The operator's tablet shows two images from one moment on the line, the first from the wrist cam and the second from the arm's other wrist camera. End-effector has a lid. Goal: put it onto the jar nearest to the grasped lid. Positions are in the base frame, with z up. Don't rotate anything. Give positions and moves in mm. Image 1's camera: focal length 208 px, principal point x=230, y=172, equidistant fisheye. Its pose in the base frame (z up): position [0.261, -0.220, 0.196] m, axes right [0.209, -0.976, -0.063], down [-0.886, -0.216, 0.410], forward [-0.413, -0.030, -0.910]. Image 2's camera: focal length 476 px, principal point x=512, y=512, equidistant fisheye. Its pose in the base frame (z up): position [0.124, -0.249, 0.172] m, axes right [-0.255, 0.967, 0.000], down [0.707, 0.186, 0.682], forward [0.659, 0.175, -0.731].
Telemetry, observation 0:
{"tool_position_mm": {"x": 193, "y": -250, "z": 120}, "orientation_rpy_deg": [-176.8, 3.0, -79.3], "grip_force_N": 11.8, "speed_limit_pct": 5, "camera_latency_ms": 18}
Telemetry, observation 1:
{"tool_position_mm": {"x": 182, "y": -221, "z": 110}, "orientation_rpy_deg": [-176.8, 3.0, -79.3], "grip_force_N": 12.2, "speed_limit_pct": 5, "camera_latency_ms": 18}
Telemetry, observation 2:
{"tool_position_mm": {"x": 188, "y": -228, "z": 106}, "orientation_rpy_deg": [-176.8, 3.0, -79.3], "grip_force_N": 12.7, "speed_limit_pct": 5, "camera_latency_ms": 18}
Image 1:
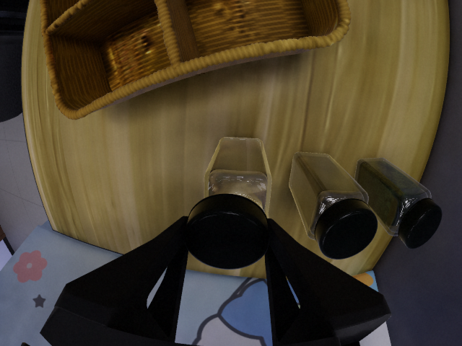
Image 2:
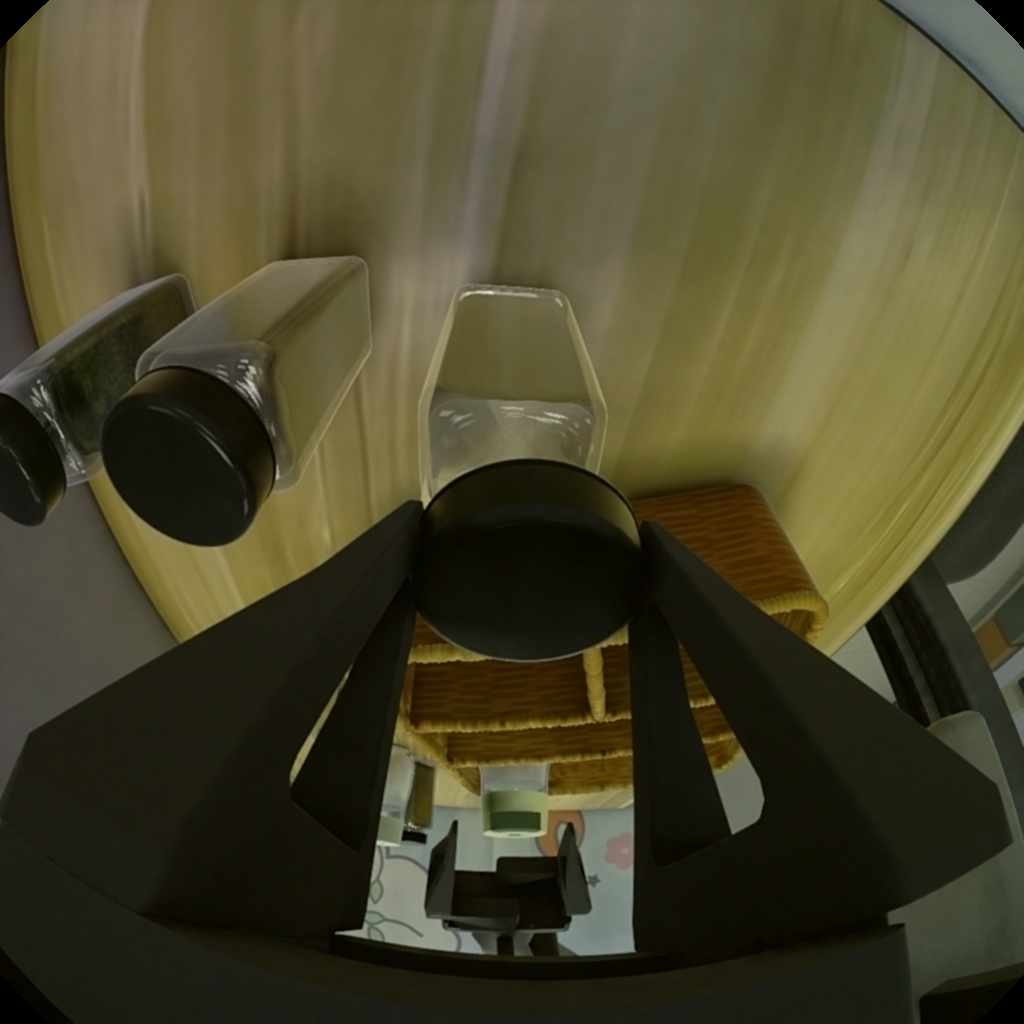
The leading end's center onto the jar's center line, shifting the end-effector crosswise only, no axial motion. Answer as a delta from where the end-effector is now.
{"x": 1, "y": -4, "z": 0}
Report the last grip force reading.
12.7 N
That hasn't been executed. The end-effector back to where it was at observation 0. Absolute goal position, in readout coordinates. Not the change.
{"x": 193, "y": -250, "z": 120}
